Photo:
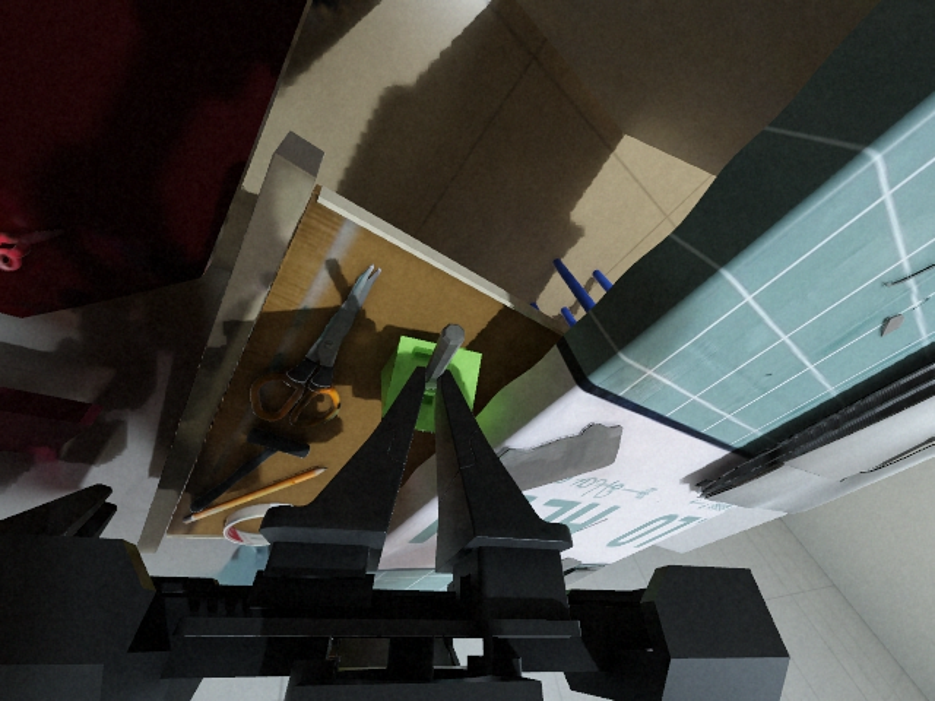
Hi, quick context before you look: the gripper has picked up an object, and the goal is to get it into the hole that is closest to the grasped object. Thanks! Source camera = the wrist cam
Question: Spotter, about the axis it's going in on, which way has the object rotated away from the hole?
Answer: Counterclockwise
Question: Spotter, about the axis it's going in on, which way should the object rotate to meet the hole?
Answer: Clockwise
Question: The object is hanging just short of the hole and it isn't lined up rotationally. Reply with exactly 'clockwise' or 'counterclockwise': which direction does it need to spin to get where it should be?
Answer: clockwise
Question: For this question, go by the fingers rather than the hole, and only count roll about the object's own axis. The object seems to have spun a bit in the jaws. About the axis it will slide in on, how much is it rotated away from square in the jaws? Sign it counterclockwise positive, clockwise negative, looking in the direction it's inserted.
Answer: 6.3°
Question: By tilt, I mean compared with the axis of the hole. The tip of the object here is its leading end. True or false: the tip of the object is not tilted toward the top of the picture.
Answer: True
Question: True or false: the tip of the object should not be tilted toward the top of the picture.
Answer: False
